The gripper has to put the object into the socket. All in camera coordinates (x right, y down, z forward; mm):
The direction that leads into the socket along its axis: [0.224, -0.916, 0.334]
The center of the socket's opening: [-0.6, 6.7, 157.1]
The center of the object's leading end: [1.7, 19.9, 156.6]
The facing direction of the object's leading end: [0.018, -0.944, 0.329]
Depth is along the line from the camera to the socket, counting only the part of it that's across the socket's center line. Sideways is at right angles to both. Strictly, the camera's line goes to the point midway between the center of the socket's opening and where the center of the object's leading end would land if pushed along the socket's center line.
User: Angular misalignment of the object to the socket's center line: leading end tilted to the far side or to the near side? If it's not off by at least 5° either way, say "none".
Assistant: none

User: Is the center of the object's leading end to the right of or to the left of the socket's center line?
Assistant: right

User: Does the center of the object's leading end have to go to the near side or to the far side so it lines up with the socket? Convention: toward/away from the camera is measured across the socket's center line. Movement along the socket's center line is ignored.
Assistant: near side

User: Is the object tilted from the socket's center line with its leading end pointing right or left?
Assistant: left
